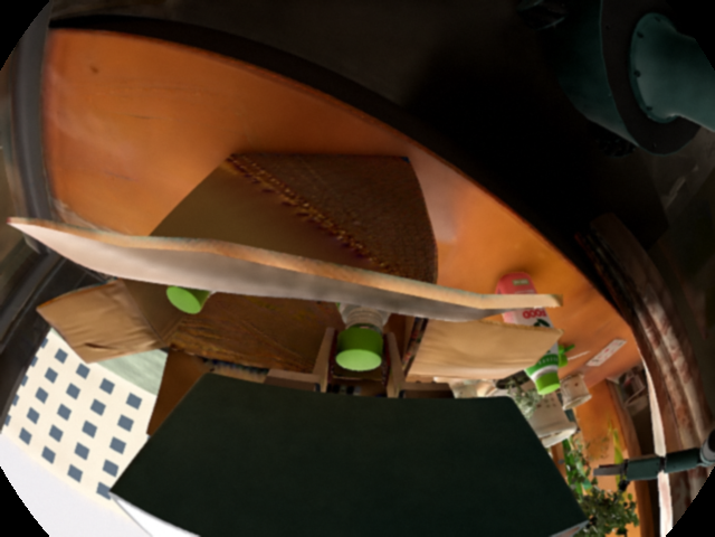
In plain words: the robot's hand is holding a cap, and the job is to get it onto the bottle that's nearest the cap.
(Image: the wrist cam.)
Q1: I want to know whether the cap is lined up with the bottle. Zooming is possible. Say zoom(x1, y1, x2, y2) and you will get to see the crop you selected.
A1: zoom(300, 290, 420, 410)
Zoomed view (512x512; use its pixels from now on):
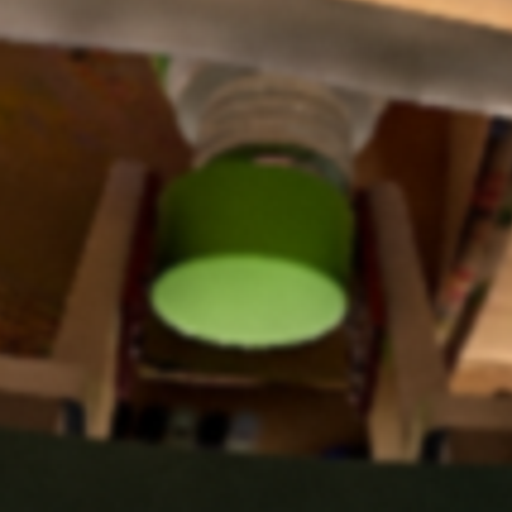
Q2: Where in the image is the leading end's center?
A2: (253, 216)
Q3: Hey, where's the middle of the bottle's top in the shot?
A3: (272, 188)
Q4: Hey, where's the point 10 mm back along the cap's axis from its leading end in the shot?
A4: (250, 269)
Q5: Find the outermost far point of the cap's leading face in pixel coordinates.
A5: (251, 264)
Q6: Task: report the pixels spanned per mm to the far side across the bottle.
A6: 3.5
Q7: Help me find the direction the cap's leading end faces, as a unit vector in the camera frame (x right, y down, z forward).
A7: [0.05, -0.68, 0.73]
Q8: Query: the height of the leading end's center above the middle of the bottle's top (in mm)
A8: 5.5
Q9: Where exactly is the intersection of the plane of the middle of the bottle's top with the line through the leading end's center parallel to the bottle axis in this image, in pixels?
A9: (255, 188)
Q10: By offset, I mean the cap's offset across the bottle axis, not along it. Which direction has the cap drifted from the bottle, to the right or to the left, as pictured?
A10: It has drifted to the left.
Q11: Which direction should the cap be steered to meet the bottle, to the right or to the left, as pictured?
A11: It should be steered to the right.
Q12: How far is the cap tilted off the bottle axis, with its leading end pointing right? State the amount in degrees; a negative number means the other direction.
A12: 0
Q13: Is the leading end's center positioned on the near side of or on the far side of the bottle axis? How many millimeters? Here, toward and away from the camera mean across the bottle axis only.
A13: 0.3 mm to the far side
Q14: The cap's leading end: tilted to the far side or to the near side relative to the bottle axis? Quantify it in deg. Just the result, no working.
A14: 1° to the near side
